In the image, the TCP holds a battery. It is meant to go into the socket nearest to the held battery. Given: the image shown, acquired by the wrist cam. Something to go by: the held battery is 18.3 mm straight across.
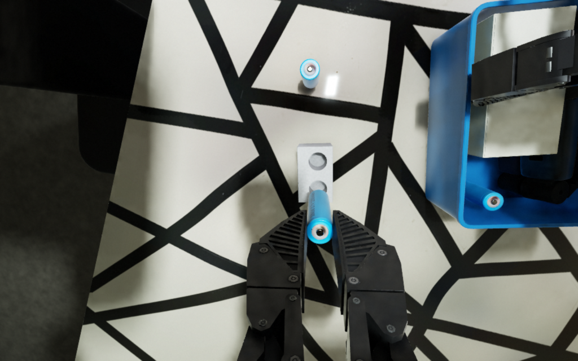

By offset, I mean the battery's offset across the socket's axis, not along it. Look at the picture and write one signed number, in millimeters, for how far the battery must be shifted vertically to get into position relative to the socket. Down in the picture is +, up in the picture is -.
+3 mm
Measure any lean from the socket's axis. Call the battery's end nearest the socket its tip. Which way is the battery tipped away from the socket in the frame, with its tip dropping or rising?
rising
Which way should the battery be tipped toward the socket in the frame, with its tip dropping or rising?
dropping
